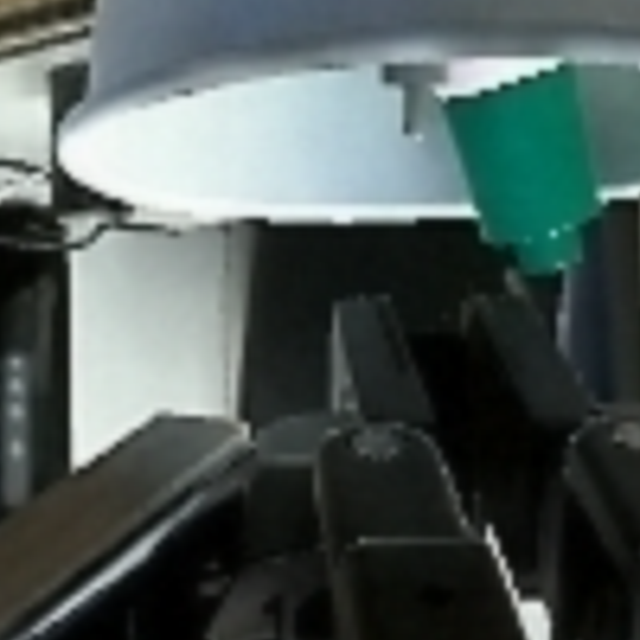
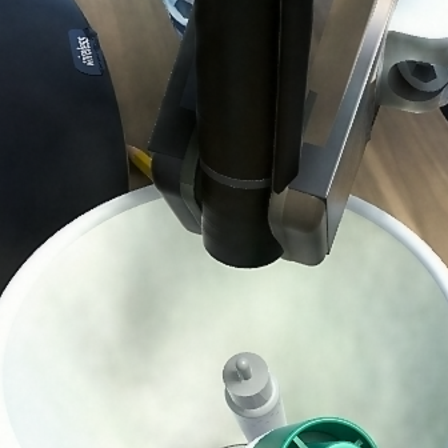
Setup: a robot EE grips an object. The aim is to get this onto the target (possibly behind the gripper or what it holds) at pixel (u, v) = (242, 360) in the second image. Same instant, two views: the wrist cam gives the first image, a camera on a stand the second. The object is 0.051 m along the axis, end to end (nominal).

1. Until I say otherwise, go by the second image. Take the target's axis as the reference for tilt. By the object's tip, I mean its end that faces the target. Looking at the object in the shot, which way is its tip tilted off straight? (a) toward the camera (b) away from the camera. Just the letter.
a

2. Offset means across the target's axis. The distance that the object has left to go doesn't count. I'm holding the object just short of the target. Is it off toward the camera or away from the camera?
It's off away from the camera.

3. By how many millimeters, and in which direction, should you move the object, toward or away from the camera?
3.1 mm toward the camera

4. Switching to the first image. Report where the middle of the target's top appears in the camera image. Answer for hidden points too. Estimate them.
[414, 138]

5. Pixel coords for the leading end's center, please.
[421, 341]

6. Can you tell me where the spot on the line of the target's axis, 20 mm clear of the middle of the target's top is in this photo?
[420, 293]

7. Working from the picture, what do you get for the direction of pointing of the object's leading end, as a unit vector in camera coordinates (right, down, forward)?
[-0.03, -1.00, 0.07]

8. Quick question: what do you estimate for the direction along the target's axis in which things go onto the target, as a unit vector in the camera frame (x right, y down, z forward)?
[-0.04, -1.00, 0.02]

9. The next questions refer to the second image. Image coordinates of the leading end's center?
[245, 239]

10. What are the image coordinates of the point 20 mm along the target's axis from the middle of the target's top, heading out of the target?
[242, 285]

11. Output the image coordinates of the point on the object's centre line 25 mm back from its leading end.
[248, 63]

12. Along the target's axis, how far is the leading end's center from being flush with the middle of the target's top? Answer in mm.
26.4 mm

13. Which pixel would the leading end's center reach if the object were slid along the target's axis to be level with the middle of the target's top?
[244, 347]

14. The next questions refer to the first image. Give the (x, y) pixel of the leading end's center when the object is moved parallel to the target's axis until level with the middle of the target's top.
[413, 132]

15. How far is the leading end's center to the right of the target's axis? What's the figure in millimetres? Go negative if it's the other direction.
-0.1
